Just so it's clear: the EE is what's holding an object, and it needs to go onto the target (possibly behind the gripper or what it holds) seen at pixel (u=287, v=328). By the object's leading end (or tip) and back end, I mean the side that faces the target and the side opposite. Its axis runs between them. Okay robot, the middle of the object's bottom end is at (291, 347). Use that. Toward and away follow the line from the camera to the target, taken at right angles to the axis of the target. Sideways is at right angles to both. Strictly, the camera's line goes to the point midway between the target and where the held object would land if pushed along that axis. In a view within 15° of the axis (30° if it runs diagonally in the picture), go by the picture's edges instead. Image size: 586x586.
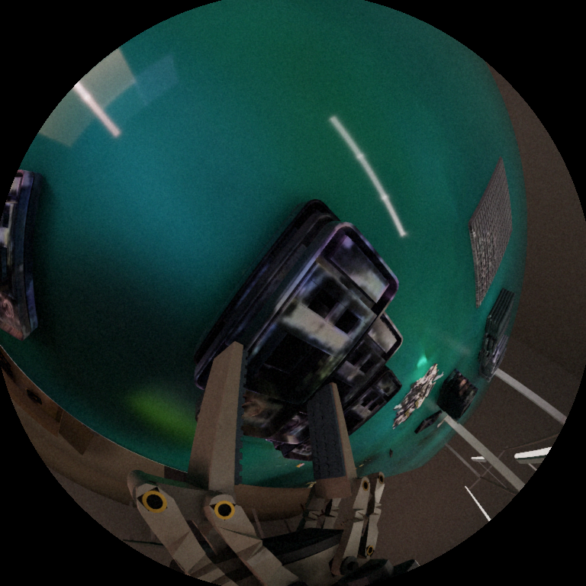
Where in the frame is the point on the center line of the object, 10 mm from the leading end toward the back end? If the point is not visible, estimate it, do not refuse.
(297, 358)
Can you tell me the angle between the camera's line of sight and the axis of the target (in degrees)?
35°
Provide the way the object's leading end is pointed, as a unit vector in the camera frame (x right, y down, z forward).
[-0.34, -0.33, 0.88]
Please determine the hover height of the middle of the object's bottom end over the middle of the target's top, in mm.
12.3 mm
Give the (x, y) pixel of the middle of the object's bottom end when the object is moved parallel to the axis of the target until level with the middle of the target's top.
(284, 336)
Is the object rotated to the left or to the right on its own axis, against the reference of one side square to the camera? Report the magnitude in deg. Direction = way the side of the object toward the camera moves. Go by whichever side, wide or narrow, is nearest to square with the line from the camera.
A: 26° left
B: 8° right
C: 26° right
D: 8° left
A
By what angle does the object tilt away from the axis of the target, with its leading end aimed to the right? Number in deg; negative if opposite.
0
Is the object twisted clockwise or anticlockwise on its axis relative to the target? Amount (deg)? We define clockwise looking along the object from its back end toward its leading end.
anticlockwise, 2°
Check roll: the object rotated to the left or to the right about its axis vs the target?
left
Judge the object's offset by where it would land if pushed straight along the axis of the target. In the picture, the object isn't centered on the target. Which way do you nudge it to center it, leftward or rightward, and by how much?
Rightward, 4.0 mm
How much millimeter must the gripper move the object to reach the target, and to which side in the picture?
4.0 mm to the right
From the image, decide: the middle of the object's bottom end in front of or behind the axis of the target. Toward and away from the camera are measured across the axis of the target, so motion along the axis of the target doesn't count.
behind
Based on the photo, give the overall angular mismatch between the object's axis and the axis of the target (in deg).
0°
